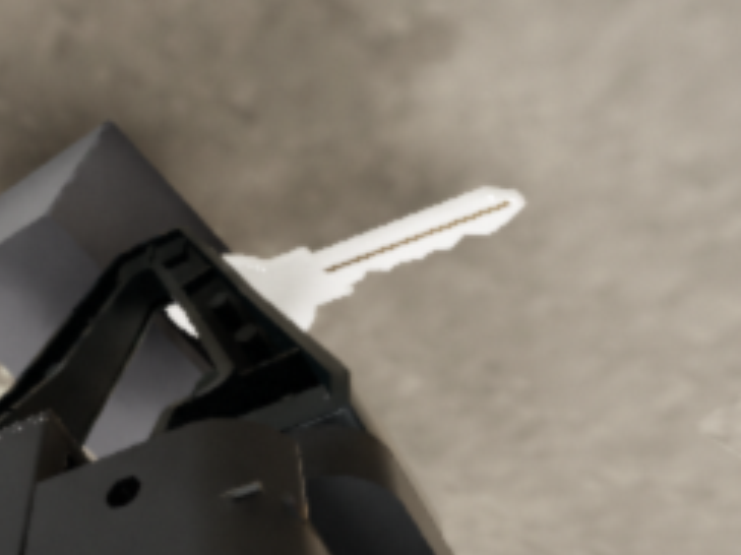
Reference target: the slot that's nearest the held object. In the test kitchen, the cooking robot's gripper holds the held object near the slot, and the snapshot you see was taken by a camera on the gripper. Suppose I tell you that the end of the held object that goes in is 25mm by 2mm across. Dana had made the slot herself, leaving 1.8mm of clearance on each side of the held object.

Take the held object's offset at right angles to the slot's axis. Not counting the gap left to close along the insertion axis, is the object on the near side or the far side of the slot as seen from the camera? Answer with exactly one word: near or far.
near

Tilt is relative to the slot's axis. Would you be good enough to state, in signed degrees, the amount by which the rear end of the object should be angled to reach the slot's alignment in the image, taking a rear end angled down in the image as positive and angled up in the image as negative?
-3°

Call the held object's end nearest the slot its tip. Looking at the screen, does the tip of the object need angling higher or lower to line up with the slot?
Lower

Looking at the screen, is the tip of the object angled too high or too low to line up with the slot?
Too high

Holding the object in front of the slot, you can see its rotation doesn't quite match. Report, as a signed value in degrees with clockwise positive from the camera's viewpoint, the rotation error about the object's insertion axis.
-17 degrees

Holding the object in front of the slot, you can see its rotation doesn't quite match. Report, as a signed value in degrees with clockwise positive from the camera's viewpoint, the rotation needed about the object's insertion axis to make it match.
+17 degrees

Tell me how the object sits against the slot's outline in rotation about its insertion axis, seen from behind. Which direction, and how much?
Counterclockwise, 17 degrees

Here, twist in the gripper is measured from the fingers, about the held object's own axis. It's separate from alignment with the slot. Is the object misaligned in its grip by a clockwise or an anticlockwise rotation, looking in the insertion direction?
Anticlockwise

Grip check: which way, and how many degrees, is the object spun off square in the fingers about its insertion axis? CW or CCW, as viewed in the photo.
CCW 15°

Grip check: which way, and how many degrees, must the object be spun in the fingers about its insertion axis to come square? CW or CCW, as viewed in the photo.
CW 15°
